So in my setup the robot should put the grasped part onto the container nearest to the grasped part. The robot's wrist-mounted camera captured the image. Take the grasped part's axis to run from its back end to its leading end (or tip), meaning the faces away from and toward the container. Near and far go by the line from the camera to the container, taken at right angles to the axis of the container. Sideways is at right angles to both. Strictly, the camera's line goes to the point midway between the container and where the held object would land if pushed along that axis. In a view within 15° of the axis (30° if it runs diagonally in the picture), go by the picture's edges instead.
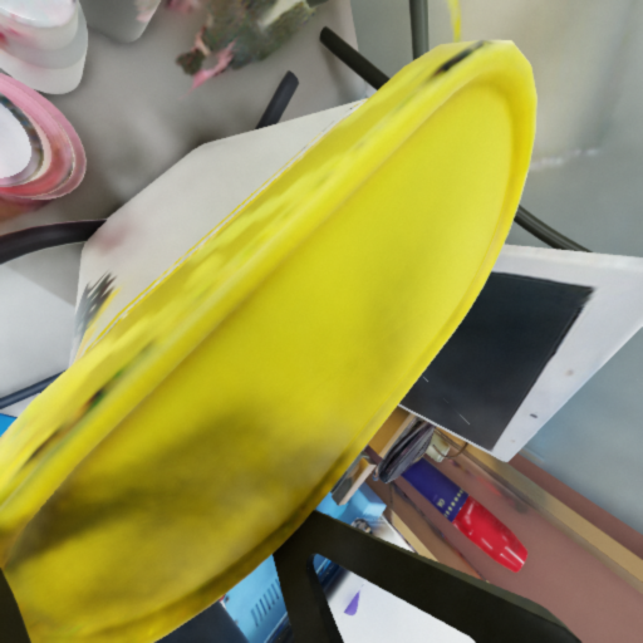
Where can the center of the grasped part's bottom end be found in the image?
[341, 339]

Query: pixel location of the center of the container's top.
[311, 303]

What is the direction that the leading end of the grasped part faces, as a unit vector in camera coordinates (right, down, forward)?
[-0.64, -0.43, 0.64]

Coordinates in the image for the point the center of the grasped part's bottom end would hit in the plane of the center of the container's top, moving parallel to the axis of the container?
[292, 307]

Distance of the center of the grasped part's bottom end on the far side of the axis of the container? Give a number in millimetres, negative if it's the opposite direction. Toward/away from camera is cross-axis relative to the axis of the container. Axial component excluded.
-6.9

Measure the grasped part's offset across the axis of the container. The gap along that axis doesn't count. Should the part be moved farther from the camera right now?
Yes

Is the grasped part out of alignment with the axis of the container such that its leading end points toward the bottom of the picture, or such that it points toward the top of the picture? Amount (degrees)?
1.0° up

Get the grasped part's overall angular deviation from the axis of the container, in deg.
1.1
